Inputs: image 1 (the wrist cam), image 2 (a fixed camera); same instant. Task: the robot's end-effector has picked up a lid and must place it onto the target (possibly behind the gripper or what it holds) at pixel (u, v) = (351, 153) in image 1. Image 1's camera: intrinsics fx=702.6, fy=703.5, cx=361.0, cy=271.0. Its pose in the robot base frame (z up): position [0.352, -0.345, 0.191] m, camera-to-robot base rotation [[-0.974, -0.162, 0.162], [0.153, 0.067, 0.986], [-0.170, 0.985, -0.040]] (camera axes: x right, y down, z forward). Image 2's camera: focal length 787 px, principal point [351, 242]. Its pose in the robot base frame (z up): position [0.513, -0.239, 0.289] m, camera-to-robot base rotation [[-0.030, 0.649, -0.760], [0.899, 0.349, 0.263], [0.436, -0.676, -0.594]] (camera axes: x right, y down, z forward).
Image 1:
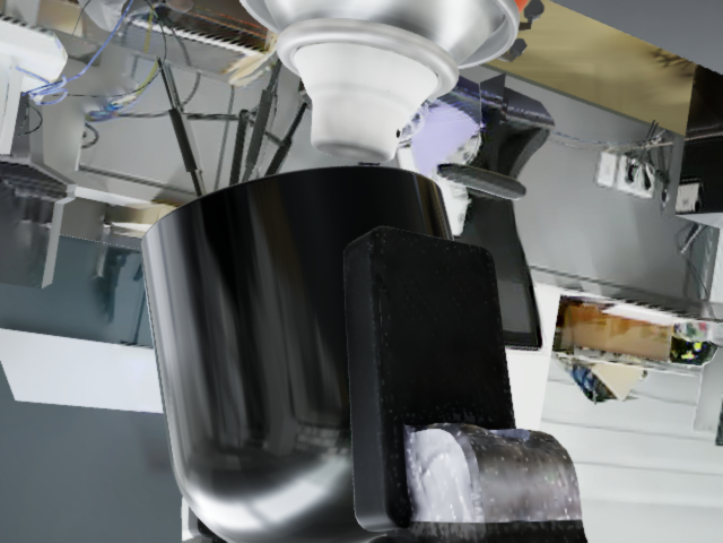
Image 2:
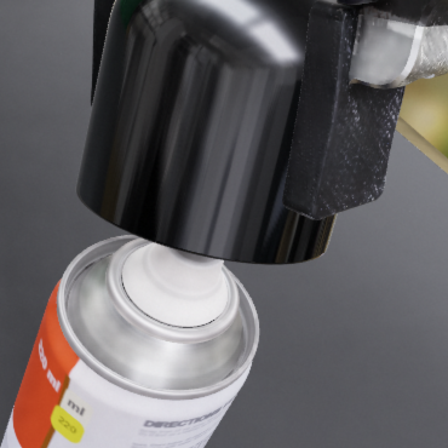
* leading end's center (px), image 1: [295, 230]
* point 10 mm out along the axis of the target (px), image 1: [342, 209]
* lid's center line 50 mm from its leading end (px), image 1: [353, 525]
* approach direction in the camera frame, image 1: [0.17, -0.98, 0.04]
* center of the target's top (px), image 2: [196, 241]
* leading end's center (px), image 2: [206, 213]
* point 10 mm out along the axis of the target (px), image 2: [210, 211]
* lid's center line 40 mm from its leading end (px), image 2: [253, 23]
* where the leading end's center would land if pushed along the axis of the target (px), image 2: [184, 261]
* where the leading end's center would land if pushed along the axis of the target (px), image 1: [310, 146]
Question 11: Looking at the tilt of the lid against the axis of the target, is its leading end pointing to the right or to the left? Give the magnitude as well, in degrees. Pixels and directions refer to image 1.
left, 20 deg
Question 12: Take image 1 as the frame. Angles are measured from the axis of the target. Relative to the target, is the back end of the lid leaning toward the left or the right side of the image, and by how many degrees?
Toward the right side, 20 degrees
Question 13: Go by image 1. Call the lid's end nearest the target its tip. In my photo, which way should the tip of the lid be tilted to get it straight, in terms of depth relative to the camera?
Toward the camera
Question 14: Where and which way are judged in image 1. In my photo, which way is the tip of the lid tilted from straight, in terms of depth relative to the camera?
Away from the camera
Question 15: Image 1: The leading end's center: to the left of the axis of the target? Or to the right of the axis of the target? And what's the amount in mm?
left, 7 mm
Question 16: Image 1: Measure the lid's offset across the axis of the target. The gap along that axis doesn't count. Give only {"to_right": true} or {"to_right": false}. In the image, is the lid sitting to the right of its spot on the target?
{"to_right": false}
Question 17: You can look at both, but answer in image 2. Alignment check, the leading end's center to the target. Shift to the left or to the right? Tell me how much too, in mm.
right, 1 mm
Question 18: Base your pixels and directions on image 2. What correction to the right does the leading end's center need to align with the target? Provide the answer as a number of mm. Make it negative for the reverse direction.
1
